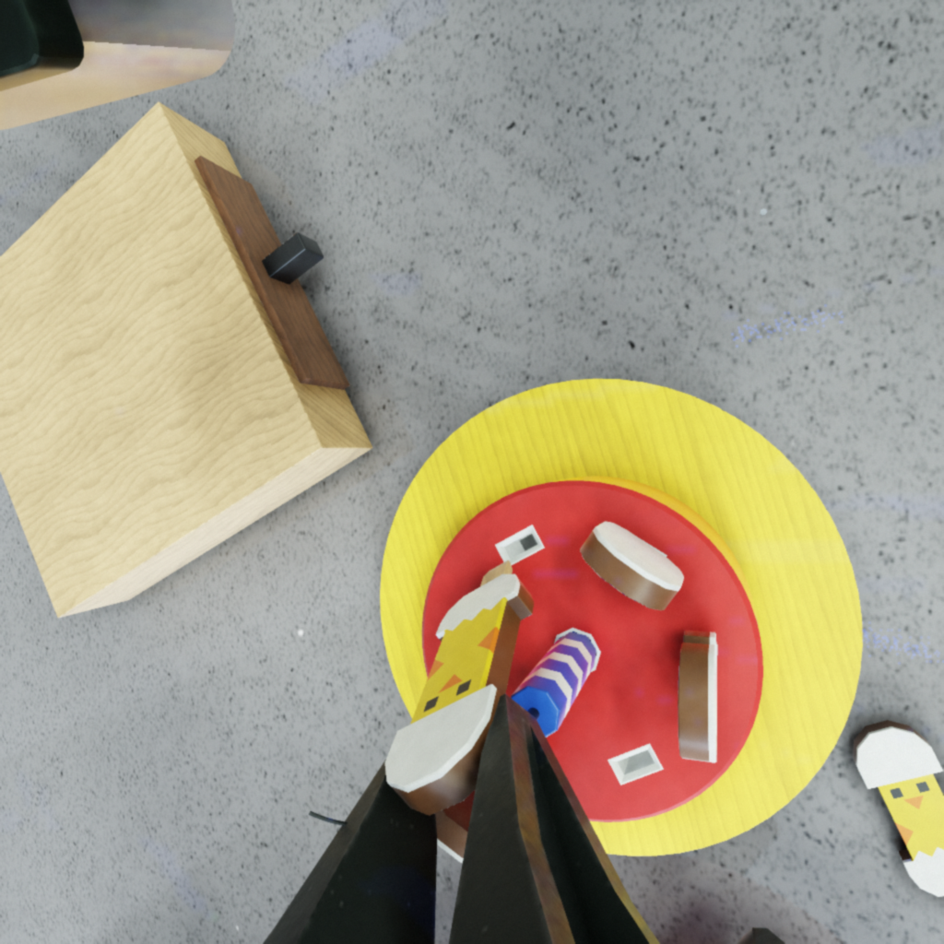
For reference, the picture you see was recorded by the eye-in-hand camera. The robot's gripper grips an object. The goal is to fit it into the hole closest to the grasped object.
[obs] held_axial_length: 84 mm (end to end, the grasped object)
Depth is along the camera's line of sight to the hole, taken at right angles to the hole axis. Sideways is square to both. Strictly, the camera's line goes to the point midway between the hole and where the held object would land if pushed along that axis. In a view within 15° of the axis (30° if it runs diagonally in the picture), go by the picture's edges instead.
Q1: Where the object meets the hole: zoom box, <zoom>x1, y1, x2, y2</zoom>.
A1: <zoom>440, 510, 570, 640</zoom>
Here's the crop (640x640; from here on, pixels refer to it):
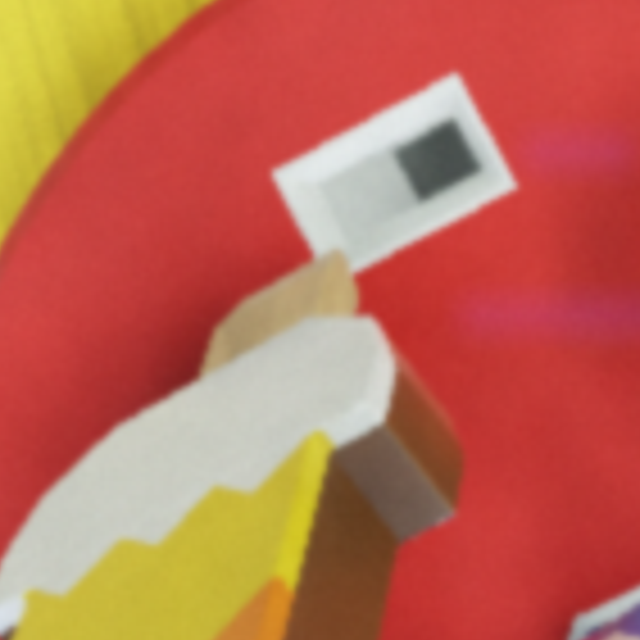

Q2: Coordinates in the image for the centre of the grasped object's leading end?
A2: [295, 282]

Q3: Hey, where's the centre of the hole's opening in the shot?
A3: [392, 180]

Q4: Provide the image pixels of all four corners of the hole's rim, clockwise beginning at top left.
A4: [293, 180], [449, 95], [494, 179], [336, 262]

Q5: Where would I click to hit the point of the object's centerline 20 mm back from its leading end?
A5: [243, 461]

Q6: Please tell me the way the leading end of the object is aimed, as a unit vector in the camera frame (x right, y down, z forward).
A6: [0.18, -0.36, 0.91]

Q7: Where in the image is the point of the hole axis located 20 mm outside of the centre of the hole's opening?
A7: [292, 227]

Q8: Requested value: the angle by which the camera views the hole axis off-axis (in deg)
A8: 19

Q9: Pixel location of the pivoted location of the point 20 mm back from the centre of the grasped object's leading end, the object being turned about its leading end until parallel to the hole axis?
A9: [180, 342]

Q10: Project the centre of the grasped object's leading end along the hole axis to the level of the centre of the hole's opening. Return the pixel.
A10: [343, 257]

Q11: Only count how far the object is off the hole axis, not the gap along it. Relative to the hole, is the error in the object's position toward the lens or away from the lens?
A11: Away from the lens

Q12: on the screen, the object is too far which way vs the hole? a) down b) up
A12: a

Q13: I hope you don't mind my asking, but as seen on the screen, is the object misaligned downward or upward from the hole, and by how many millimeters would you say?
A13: Downward, 2.9 mm

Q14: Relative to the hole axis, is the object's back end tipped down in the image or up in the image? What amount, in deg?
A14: 22 degrees down

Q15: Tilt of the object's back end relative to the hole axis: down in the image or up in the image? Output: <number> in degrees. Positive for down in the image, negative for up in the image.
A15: 22
